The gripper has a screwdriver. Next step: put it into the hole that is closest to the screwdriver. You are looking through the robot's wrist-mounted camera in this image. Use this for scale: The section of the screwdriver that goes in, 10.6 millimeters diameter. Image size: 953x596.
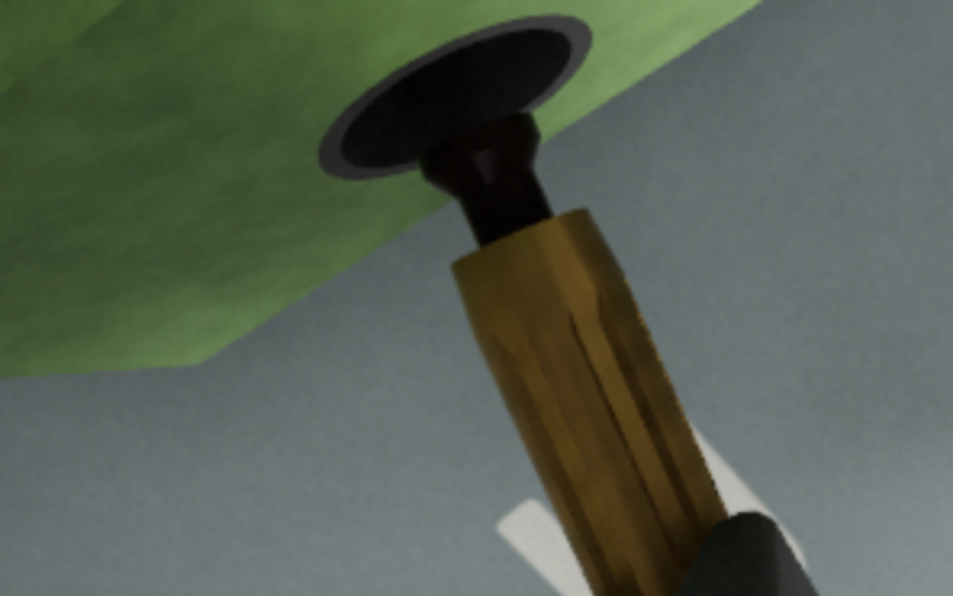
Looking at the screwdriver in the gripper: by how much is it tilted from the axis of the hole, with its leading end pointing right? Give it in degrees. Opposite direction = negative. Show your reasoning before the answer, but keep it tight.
Leading end at (472, 132)
30 mm back along its center line: (662, 557)
If it were straight, that would be at (696, 549)
The difference has a component of 34.3 px left
At about 15.24 px/mm, that's 34.3 / 15.24 = 2.3 mm
Its rear end leans asin(2.3 / 30) = 4° that way, so its leading end points right
=> 4
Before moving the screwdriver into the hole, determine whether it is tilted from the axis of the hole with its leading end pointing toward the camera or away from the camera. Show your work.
If it were straight, the screwdriver would be seen about 72° from end-on
It's seen about 82° from end-on
Its rear end leans 82 - 72 = 10° away from the camera, so its leading end points toward the camera
=> Toward
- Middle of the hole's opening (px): (458, 101)
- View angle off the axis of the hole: 71°
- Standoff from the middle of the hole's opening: 2.2 mm
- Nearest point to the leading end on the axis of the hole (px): (475, 132)
